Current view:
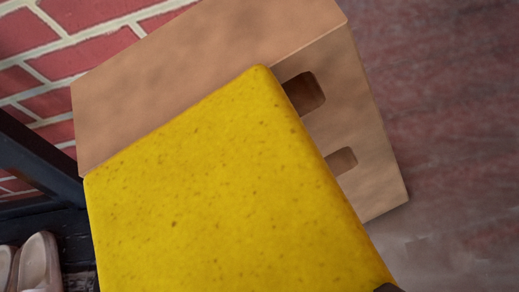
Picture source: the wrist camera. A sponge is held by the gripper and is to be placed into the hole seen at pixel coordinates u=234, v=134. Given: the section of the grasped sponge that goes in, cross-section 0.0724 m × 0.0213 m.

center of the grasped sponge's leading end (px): (183, 131)
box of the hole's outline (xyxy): [135, 67, 328, 189]
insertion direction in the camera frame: [-0.31, -0.76, 0.58]
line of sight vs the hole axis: 52°
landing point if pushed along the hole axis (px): (180, 120)
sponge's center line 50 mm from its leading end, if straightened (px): (221, 265)
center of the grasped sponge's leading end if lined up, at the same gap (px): (237, 143)
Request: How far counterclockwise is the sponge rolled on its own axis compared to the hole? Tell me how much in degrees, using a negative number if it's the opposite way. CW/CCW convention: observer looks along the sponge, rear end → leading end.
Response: 1
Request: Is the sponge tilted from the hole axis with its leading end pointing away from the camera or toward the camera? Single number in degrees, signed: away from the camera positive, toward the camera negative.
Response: 0
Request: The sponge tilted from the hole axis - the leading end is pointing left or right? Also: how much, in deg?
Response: left, 3°
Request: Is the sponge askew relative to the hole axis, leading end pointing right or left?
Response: left
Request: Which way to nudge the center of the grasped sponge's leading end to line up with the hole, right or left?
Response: right
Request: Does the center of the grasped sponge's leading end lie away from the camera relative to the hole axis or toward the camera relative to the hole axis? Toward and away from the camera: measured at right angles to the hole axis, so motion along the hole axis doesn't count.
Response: toward
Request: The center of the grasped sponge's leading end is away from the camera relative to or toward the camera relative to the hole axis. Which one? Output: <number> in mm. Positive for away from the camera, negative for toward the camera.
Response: -16.6
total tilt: 3°
